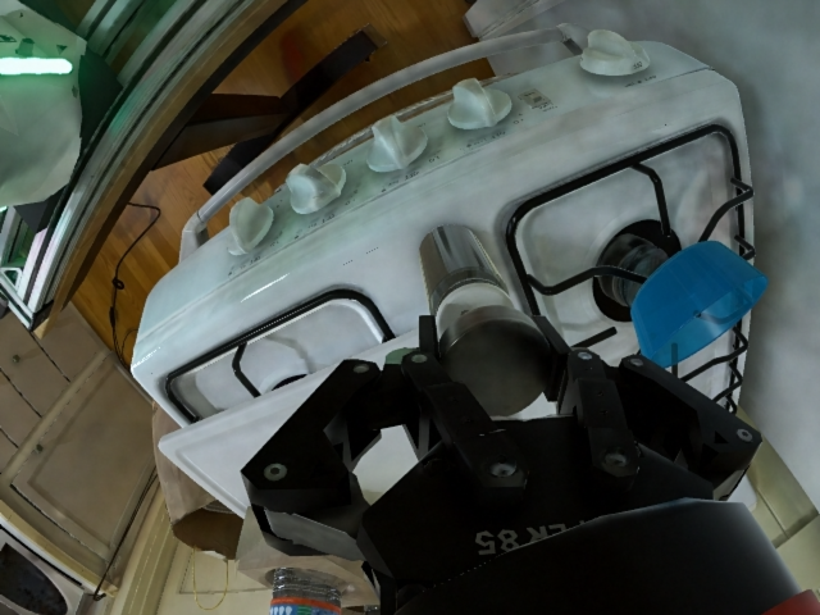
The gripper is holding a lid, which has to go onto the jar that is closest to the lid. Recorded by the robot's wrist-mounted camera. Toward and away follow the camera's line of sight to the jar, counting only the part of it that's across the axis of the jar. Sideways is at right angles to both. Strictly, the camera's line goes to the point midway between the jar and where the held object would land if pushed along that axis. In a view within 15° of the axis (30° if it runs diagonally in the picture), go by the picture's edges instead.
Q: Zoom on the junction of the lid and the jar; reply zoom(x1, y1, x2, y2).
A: zoom(360, 220, 570, 430)
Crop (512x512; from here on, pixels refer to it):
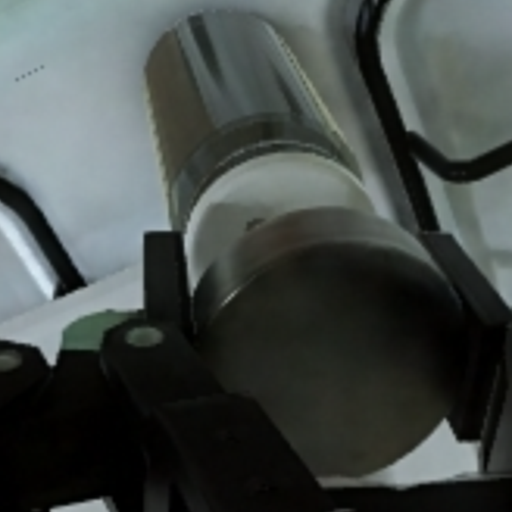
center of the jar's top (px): (286, 253)
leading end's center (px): (316, 329)
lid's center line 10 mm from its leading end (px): (328, 361)
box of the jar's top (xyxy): [187, 164, 381, 333]
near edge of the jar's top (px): (255, 171)
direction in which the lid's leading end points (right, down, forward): [-0.01, -0.38, 0.92]
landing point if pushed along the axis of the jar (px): (276, 222)
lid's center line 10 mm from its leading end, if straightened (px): (330, 367)
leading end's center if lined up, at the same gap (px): (326, 363)
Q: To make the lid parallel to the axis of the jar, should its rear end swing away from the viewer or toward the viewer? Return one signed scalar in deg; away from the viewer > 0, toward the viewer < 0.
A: 8
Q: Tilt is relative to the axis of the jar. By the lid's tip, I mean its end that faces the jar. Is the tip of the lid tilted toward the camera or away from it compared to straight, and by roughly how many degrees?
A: Away from the camera, 8°
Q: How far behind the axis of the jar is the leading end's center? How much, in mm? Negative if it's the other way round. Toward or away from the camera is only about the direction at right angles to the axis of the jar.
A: -7.7
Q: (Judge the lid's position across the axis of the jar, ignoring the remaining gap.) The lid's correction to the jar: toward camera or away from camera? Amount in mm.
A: Away from camera, 7.7 mm.
